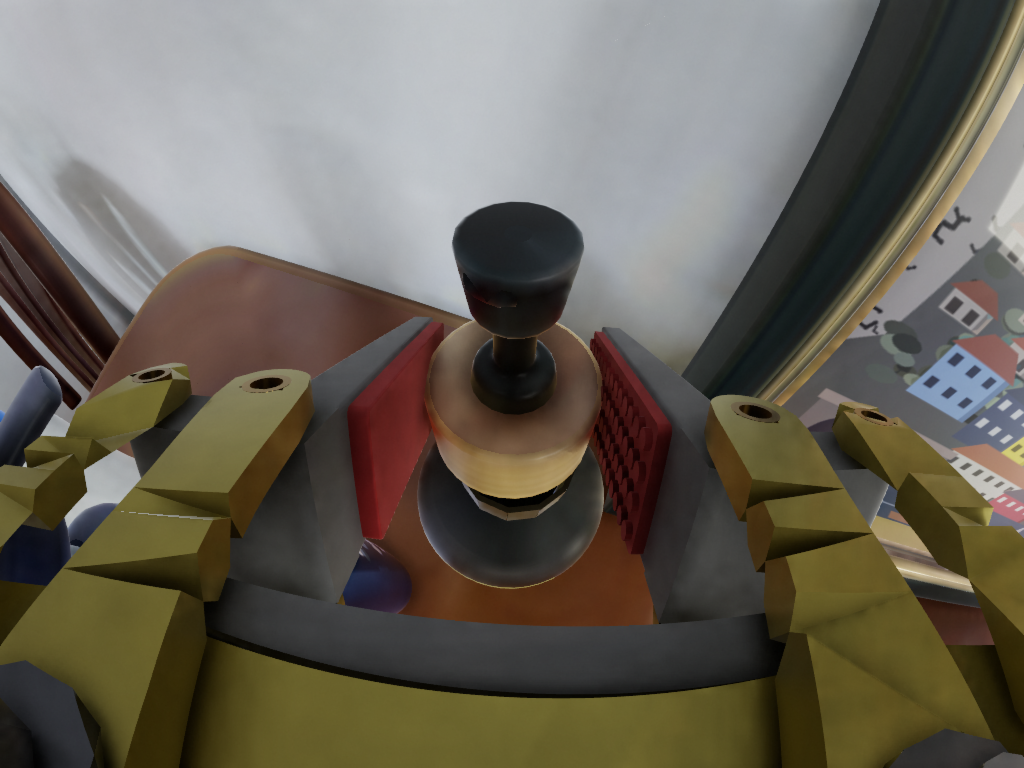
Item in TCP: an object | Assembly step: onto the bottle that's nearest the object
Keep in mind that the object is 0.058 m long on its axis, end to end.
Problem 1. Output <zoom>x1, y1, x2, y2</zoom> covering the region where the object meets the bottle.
<zoom>140, 160, 650, 670</zoom>
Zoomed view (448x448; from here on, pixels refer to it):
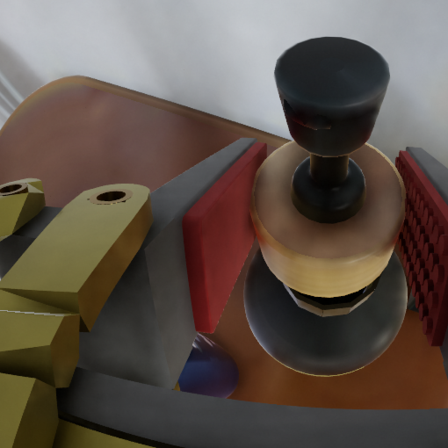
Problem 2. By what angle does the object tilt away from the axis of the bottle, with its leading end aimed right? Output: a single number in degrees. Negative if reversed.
2
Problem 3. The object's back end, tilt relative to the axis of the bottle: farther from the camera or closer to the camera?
farther
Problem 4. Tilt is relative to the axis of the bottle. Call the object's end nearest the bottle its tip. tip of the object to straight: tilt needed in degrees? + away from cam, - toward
+10°
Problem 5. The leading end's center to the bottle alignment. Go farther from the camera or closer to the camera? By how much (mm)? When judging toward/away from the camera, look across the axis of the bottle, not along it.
4.0 mm closer
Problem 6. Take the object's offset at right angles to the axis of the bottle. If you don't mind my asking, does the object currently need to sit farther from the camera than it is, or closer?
closer
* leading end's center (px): (326, 235)
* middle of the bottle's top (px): (331, 256)
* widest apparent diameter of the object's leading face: 133 px
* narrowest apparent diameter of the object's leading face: 117 px
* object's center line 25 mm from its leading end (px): (328, 183)
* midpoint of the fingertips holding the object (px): (329, 184)
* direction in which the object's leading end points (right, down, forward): [-0.02, 0.55, 0.83]
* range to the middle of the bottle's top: 11.4 cm
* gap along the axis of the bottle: 6.4 mm
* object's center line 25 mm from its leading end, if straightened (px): (330, 200)
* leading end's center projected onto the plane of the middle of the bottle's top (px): (326, 242)
